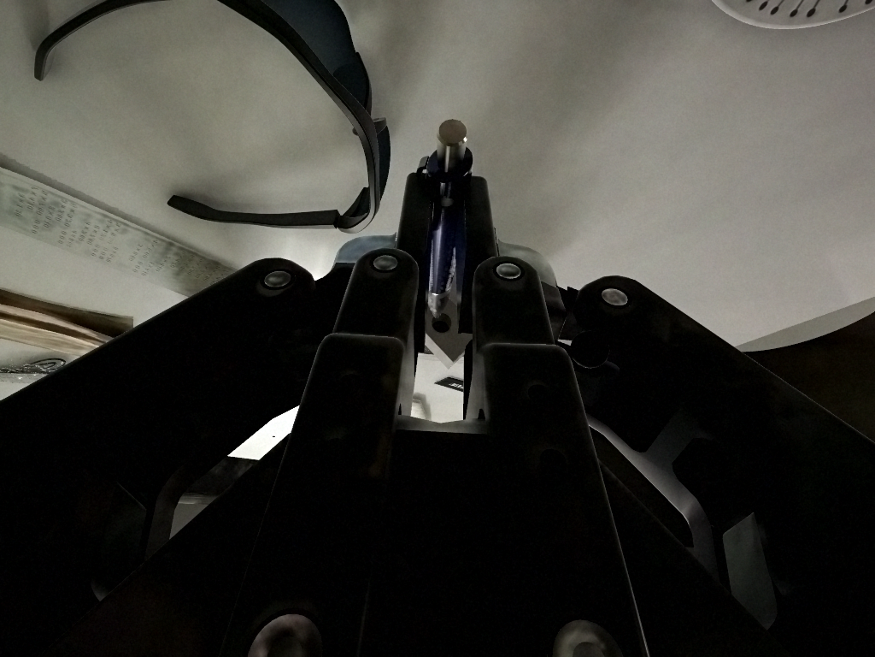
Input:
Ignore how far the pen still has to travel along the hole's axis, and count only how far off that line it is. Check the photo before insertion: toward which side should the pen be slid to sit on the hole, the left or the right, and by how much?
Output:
The right, 3.7 mm
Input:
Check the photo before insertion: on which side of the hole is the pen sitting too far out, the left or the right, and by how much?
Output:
The left, 3.7 mm
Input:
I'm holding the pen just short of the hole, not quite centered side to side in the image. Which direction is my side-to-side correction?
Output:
Rightward.
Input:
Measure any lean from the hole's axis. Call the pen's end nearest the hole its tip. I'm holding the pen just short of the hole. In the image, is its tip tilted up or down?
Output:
Down
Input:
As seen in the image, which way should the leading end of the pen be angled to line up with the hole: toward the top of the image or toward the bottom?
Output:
top
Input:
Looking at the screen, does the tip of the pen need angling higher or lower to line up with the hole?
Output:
Higher
